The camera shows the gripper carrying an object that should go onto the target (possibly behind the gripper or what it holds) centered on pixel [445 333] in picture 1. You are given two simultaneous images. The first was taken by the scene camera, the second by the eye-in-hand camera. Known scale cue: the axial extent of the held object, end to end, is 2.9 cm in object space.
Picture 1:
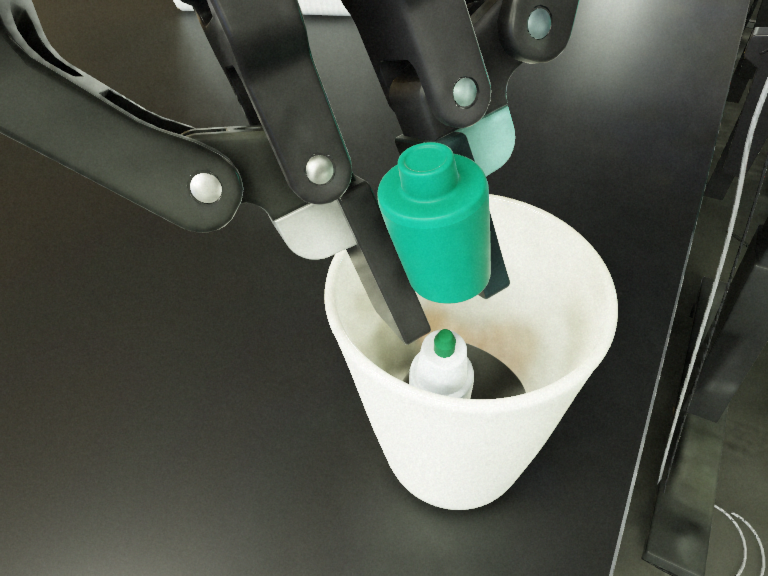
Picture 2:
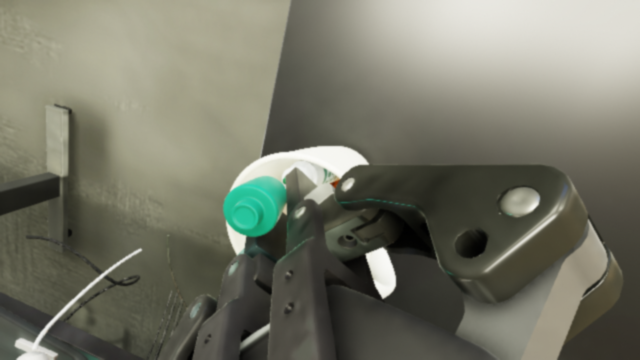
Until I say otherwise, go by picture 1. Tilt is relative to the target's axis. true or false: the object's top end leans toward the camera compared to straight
true
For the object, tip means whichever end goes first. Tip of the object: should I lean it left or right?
Left.
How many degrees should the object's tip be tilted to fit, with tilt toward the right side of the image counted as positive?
-8°
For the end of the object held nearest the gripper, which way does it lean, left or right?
left
